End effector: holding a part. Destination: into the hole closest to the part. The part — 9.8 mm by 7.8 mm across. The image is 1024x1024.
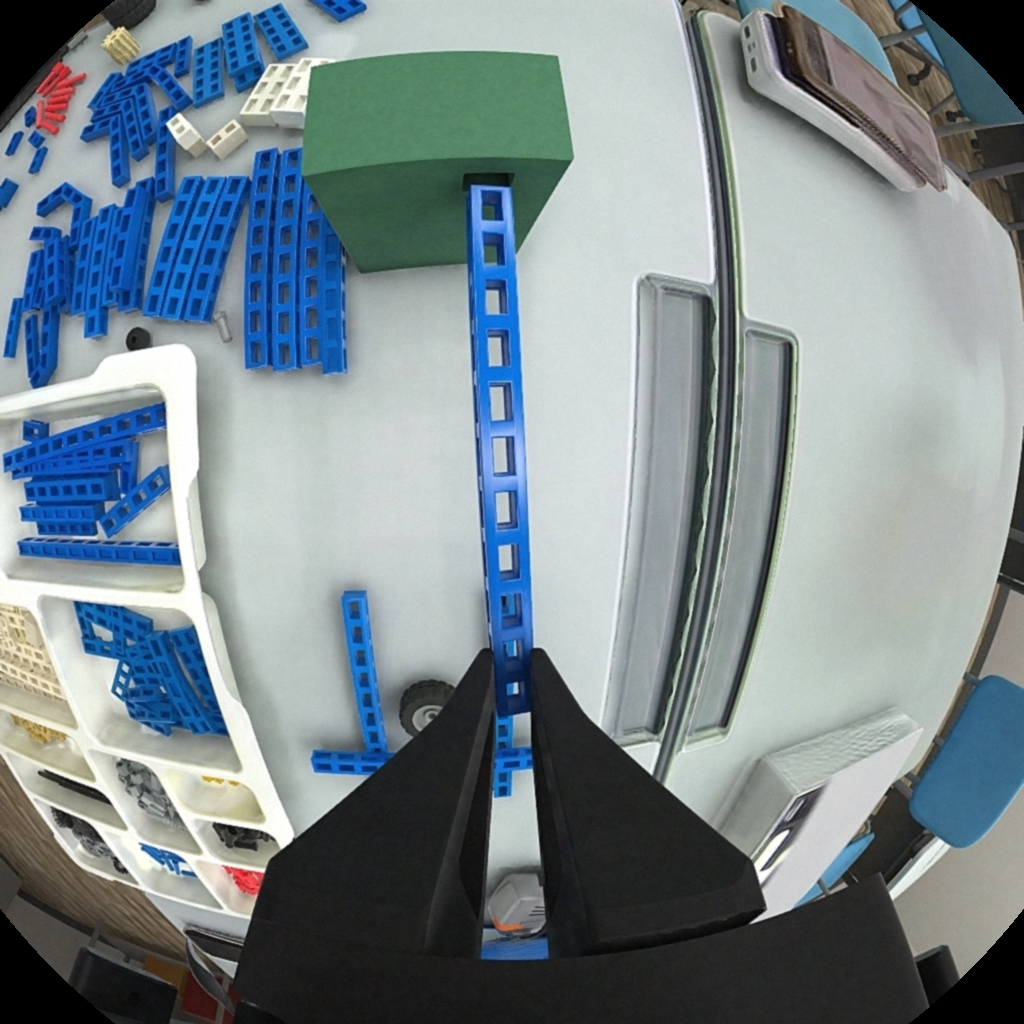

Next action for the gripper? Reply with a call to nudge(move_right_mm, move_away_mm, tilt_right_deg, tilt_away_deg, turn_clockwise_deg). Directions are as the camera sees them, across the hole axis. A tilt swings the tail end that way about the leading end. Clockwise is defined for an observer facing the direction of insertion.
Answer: nudge(0.1, 1.4, 1, 5, -4)
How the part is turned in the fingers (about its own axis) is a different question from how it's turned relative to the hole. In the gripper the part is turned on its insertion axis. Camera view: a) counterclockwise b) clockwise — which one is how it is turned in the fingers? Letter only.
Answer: b
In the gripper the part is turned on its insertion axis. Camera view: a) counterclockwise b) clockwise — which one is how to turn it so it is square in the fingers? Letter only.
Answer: a
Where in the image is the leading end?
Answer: (488, 192)
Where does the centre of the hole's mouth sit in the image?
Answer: (487, 182)
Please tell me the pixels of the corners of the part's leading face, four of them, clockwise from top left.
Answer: (470, 183), (512, 186), (504, 201), (465, 199)
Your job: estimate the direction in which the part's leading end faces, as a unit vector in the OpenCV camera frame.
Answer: [-0.05, -0.98, -0.17]
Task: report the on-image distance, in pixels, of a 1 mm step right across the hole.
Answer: 4.2
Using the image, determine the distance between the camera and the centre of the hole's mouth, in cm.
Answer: 11.8 cm
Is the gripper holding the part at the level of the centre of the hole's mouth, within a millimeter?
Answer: no
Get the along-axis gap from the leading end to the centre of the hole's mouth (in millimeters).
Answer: 4
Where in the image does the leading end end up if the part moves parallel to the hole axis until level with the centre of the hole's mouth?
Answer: (487, 179)
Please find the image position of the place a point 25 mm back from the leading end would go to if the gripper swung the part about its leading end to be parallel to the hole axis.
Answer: (495, 287)
